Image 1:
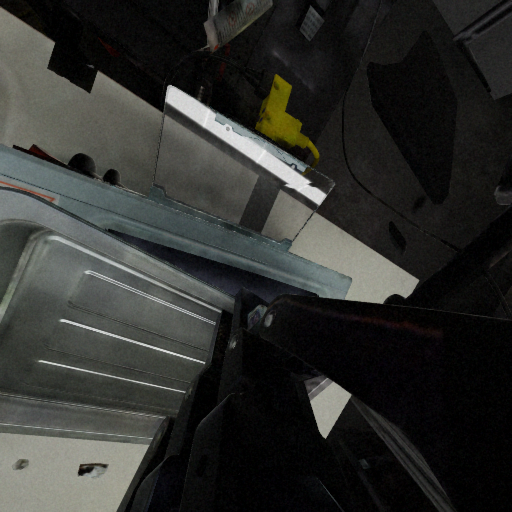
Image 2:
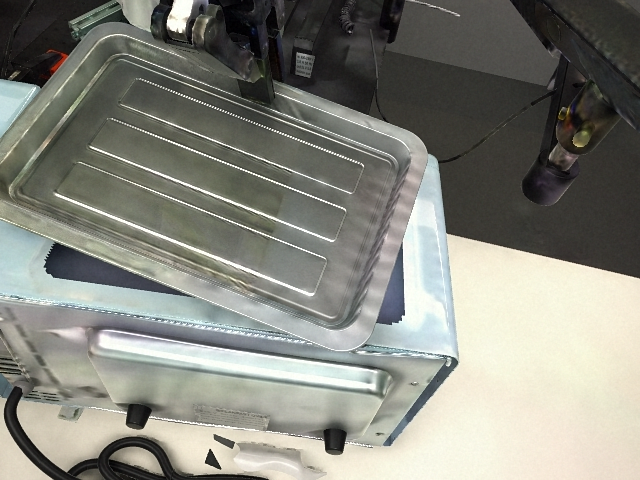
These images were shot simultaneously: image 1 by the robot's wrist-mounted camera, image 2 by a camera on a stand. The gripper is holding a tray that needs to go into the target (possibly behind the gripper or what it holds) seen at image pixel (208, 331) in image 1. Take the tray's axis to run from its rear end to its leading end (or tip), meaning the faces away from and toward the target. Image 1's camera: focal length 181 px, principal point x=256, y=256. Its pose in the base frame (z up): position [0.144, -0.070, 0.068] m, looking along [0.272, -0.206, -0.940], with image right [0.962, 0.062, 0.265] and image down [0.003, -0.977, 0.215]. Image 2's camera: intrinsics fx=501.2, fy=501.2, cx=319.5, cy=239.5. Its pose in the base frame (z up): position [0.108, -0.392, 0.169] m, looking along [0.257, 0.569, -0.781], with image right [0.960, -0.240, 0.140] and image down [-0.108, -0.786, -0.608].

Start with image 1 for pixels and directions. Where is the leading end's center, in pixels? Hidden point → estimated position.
x=184, y=366
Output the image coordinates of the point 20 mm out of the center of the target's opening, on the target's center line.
x=208, y=346
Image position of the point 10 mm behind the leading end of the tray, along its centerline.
x=181, y=381
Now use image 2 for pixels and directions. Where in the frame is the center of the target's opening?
x=245, y=217
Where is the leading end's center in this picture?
x=217, y=177
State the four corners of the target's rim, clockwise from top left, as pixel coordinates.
x=116, y=126, x=400, y=171, x=405, y=329, x=37, y=278
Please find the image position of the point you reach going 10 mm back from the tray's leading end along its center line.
x=216, y=168
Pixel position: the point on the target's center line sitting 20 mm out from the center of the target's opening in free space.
x=246, y=196
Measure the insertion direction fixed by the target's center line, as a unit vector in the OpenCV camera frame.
[-0.14, 0.61, 0.78]
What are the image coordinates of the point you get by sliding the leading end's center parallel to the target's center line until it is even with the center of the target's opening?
x=218, y=219
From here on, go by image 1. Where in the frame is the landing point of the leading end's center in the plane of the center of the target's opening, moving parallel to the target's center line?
x=188, y=333
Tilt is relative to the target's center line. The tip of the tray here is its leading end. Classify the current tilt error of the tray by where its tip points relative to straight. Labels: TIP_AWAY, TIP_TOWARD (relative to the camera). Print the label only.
TIP_TOWARD
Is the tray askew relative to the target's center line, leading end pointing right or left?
Right
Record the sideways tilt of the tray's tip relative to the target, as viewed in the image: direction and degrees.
Right, 3°
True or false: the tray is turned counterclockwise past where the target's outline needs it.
False
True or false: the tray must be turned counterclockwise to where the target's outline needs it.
True
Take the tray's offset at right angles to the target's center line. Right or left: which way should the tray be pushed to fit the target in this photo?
It should be pushed to the right.
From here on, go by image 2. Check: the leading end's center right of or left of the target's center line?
Left
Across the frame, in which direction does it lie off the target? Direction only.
left
